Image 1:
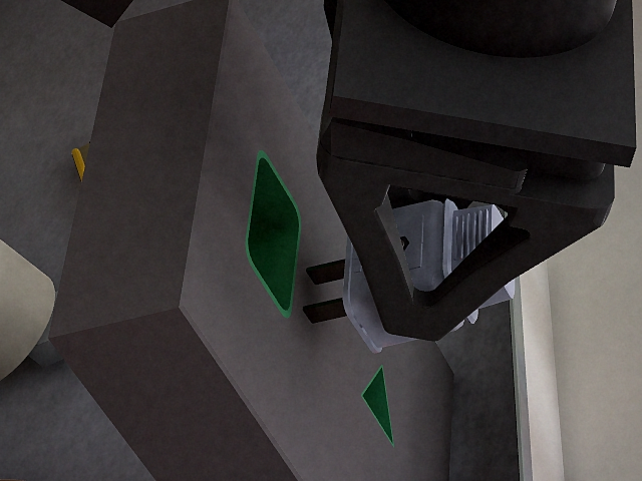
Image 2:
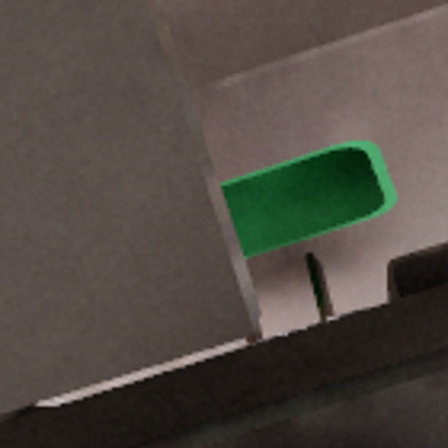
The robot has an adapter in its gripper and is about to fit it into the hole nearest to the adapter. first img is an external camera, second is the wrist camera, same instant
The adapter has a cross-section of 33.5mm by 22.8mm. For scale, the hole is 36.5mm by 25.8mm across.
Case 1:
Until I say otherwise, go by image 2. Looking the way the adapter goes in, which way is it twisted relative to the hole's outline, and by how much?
Counterclockwise, 3.3°

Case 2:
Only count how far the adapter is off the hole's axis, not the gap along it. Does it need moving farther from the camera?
No.
